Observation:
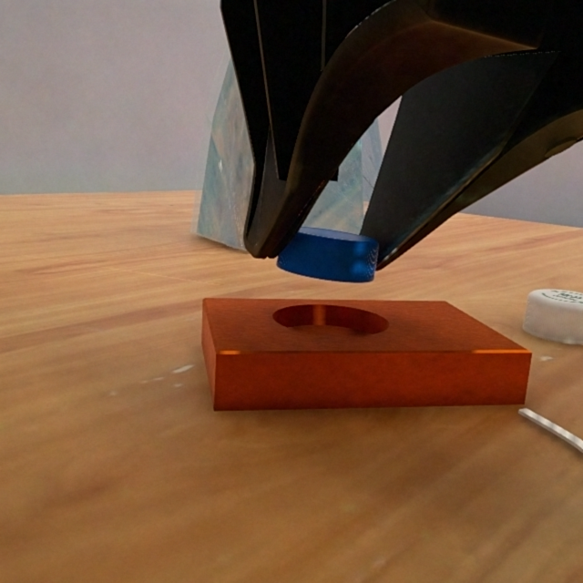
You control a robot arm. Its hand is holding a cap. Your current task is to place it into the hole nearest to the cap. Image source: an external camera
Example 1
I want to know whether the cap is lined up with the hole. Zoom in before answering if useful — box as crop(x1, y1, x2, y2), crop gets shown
crop(220, 170, 440, 390)
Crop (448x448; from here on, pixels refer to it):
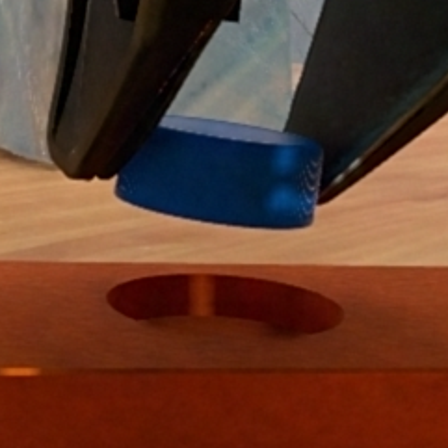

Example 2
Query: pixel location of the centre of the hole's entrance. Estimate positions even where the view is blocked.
[225, 303]

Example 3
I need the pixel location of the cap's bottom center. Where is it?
[213, 207]

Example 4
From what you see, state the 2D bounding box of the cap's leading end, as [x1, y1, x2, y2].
[113, 187, 312, 230]

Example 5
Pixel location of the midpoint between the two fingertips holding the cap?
[219, 194]

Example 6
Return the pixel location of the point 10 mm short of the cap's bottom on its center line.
[223, 142]

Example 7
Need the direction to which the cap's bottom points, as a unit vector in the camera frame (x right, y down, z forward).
[-0.14, 0.97, 0.19]

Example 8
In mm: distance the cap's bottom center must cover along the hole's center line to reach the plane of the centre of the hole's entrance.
14 mm

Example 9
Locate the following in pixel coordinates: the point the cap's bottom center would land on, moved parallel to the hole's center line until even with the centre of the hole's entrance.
[206, 299]

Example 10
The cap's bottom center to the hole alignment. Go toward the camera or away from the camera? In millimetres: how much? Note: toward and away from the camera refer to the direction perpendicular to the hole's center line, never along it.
Toward, 2 mm

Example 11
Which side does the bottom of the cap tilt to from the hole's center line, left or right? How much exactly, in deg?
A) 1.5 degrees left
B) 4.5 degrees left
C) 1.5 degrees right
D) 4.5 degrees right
B

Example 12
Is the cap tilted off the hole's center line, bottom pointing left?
Yes

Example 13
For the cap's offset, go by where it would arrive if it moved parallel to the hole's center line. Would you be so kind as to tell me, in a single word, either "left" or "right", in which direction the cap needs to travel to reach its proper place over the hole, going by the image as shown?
right

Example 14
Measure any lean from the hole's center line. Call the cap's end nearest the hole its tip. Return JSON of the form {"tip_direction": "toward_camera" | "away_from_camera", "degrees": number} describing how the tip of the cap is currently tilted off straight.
{"tip_direction": "toward_camera", "degrees": 2.4}
